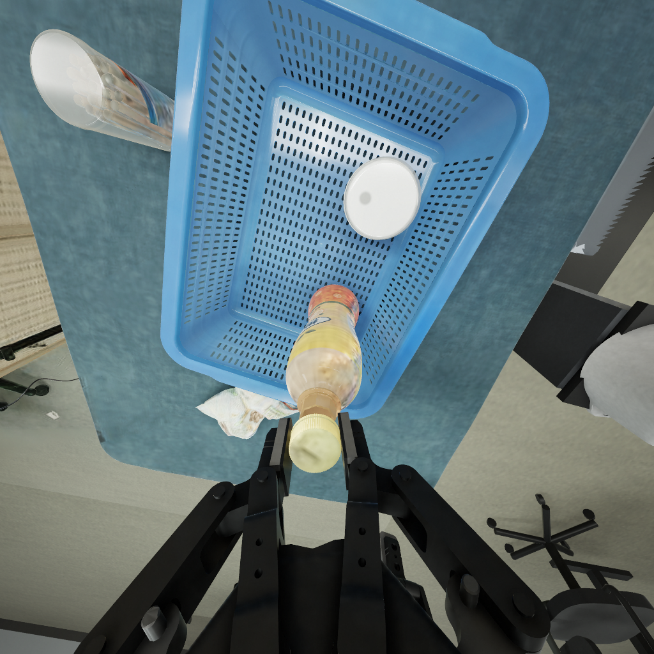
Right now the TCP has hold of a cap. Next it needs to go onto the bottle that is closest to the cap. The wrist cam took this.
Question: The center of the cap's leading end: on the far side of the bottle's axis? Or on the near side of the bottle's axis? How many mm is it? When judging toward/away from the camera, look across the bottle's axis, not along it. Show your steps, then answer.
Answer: Leading end at (315, 435), bottle at (317, 419)
Gap along the axis ≈ 15.5 mm
Pushed straight on, it lands at (318, 417)
Its miss has a component of 2.1 px to the near side
Scale that way ≈ 1.12 px/mm
Offset = 2.1 / 1.12 = 1.9 mm
Answer: Near side, 1.9 mm

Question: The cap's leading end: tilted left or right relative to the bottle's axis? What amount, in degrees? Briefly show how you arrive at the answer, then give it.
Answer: Leading end at (315, 435)
10 mm back along its center line: (315, 446)
If it were straight, that would be at (313, 450)
The difference has a component of 1.2 px right
At about 1.73 px/mm, that's 1.2 / 1.73 = 0.7 mm
Its rear end leans asin(0.7 / 10) = 4° that way, so its leading end points left
Answer: Left, 4°

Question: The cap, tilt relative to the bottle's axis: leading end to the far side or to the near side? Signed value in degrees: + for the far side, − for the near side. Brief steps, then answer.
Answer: If it were straight, the cap would be seen about 49° from end-on
It's seen about 35° from end-on
Its rear end leans 49 - 35 = 14° to the near side, so its leading end points to the far side
Answer: +14

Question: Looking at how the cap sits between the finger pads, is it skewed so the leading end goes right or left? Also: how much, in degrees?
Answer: 0°

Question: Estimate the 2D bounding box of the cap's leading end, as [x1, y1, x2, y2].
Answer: [290, 413, 340, 457]

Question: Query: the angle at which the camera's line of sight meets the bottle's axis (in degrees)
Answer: 45°

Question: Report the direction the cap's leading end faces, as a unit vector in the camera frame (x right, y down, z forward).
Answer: [-0.04, -0.20, 0.98]

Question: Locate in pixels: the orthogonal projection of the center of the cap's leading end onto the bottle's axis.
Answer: (314, 438)
